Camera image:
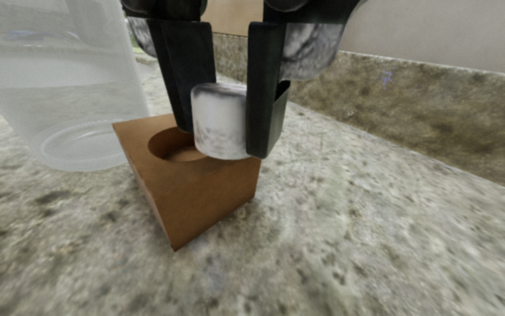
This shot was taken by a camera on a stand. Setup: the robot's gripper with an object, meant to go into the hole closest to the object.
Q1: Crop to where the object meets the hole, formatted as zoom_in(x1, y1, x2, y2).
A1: zoom_in(120, 0, 380, 260)
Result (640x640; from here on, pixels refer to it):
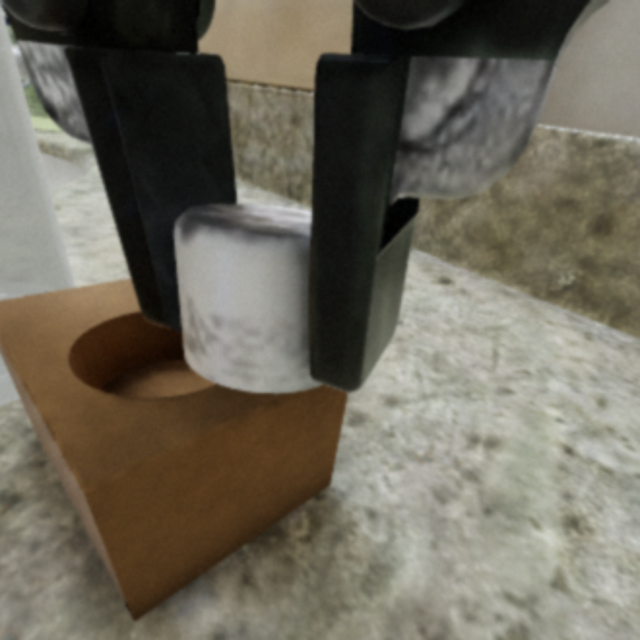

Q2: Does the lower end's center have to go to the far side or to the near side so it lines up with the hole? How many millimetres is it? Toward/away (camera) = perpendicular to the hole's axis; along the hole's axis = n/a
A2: 8.3 mm to the far side

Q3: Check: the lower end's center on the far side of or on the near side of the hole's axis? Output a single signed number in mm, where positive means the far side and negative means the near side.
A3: -8.3

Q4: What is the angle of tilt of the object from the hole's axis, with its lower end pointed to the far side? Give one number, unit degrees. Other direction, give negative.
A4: -5

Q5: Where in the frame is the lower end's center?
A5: [268, 349]

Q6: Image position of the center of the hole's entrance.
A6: [164, 346]

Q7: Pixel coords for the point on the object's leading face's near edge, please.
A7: [281, 393]

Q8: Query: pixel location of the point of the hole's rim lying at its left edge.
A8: [70, 348]

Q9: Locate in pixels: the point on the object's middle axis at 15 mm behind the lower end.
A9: [271, 265]

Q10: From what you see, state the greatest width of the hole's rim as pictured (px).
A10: 181

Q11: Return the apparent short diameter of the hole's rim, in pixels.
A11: 88

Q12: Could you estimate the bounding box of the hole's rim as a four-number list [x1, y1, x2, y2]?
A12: [68, 309, 249, 397]

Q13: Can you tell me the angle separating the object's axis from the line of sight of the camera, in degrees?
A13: 63

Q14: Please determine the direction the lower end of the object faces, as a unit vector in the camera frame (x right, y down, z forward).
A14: [-0.11, 0.84, 0.52]

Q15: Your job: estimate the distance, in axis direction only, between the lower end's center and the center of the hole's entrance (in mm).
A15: 3.6

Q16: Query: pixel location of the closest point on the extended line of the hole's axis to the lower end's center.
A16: [162, 329]

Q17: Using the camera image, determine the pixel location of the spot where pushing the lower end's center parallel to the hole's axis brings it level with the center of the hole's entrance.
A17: [267, 366]
